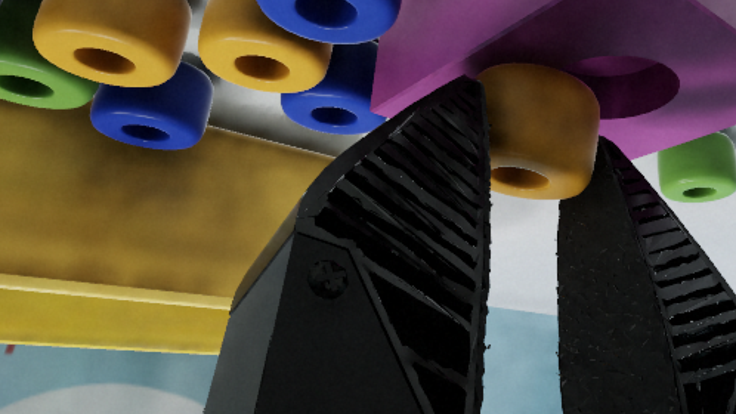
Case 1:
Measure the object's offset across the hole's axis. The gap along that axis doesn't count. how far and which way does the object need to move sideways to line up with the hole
16 mm right
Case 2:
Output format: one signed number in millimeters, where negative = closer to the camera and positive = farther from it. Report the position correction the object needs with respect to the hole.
4
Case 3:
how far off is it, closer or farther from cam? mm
closer, 4 mm
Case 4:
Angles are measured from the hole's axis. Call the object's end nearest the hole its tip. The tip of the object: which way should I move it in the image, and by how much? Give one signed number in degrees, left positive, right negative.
9°
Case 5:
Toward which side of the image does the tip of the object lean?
Right
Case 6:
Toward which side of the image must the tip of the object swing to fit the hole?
Left
